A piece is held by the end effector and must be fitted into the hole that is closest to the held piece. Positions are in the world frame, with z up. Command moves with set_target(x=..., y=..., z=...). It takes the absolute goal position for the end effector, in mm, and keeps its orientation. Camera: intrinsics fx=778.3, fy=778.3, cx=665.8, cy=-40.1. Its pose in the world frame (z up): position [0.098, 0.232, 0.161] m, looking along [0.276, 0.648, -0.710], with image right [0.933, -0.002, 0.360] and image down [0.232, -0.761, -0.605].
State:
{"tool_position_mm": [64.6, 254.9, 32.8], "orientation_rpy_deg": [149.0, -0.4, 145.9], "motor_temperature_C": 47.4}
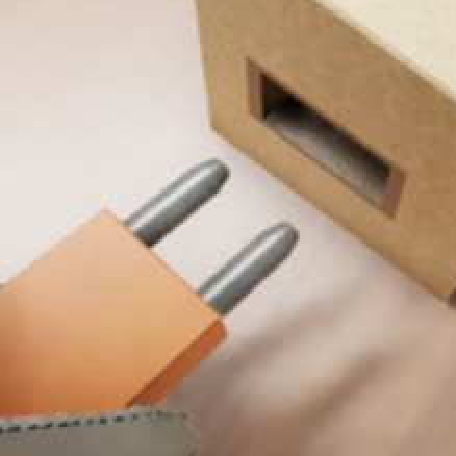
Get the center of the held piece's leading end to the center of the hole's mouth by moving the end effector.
set_target(x=70.7, y=267.7, z=27.4)
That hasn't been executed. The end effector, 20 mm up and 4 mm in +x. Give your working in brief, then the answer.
Now at [64.6, 254.9, 32.8]
Move by [4.0, 0.0, 20.0]
x: 64.6 + 4.0 = 68.6
y: 254.9 + 0.0 = 254.9
z: 32.8 + 20.0 = 52.8
Answer: set_target(x=68.6, y=254.9, z=52.8)
